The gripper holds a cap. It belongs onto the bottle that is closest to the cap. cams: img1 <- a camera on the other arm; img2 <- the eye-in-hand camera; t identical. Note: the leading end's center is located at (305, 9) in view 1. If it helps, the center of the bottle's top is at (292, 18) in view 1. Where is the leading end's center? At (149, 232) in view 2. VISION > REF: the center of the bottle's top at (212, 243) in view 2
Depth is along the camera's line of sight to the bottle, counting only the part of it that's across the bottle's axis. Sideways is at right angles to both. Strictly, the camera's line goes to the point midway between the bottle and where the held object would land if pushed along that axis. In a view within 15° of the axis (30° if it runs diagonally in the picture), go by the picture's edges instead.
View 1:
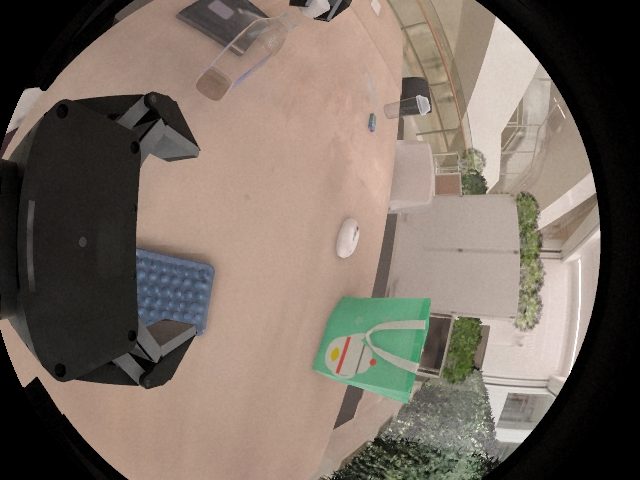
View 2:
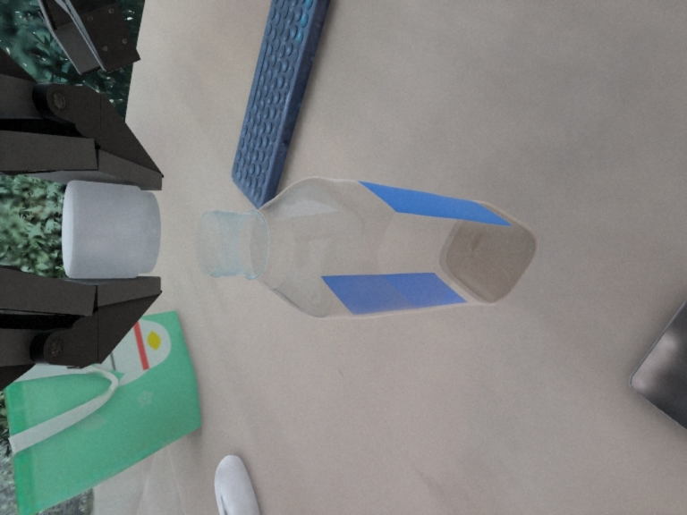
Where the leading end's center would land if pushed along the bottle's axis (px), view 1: (290, 18)
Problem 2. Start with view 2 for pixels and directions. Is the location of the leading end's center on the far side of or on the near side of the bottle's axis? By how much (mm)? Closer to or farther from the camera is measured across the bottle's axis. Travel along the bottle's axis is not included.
Far side, 2.0 mm
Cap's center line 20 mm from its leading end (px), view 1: (318, 1)
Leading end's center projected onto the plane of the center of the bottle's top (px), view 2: (210, 235)
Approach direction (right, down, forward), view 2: [0.77, 0.00, 0.64]
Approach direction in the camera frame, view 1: [-0.78, -0.02, 0.62]
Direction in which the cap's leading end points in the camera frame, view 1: [-0.78, -0.03, 0.62]
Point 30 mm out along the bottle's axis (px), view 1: (311, 6)
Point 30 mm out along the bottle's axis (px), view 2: (127, 241)
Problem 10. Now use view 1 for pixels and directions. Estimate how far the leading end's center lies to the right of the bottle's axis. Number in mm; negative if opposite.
-1.3
